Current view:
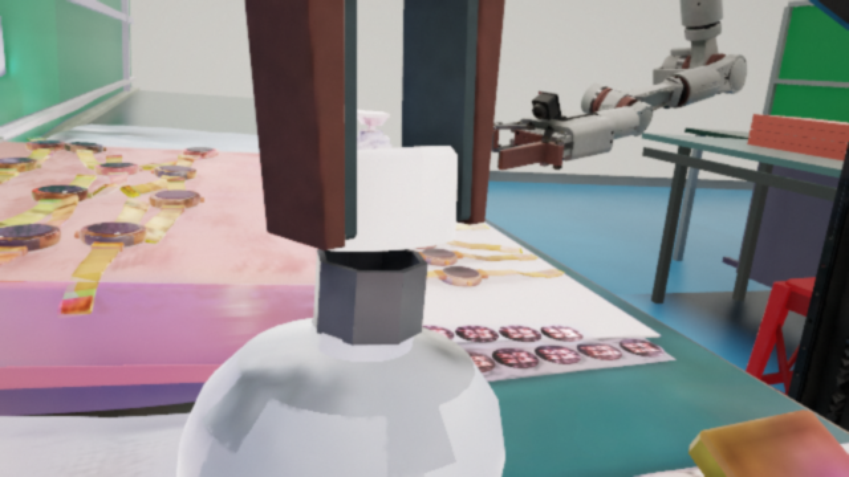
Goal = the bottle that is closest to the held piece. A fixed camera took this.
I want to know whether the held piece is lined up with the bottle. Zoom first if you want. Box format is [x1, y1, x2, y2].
[260, 100, 480, 320]
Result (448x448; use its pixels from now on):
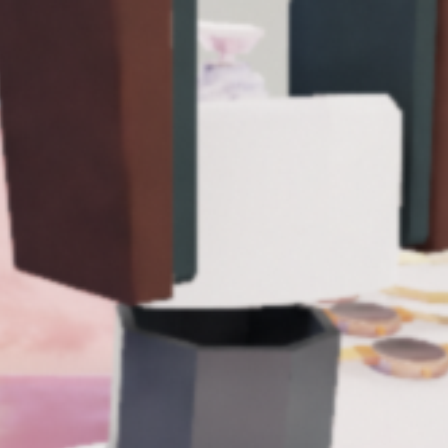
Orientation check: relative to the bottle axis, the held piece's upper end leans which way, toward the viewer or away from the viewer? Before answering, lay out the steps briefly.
If it were straight, the held piece would be seen about 75° from end-on
It's seen about 83° from end-on
Its upper end leans 83 - 75 = 8° away from the viewer, so its leading end points toward the viewer
=> away
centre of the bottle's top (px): (226, 318)
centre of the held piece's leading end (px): (260, 288)
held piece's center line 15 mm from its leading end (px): (251, 140)
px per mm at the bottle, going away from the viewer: 2.7
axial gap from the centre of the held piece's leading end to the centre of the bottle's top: 3.5 mm
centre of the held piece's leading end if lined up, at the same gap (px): (229, 285)
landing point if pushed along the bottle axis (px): (258, 321)
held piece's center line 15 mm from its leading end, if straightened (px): (271, 142)
